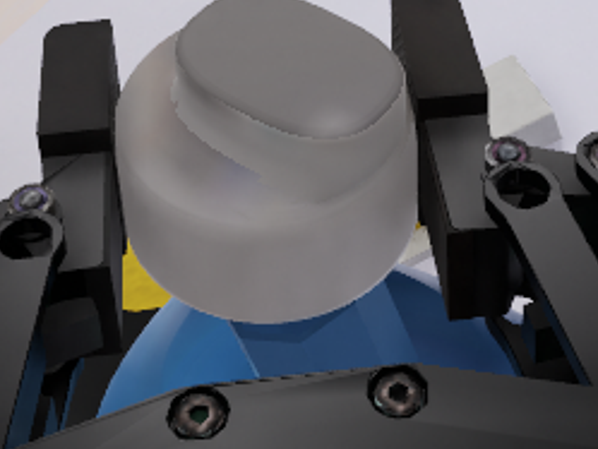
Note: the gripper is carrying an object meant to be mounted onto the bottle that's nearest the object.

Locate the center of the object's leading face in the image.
(270, 197)
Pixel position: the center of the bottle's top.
(290, 271)
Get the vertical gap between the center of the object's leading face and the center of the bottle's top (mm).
5.1 mm
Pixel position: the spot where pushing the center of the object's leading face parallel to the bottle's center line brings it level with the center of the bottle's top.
(284, 226)
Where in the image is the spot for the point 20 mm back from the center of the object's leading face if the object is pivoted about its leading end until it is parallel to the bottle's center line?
(211, 73)
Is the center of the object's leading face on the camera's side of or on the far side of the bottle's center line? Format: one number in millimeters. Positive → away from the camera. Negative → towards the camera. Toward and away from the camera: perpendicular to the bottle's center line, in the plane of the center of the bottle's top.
6.1
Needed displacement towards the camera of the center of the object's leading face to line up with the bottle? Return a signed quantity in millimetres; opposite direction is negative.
6.1
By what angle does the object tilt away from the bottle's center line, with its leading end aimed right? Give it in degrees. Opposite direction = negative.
-15
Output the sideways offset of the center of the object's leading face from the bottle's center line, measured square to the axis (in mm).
6.3 mm
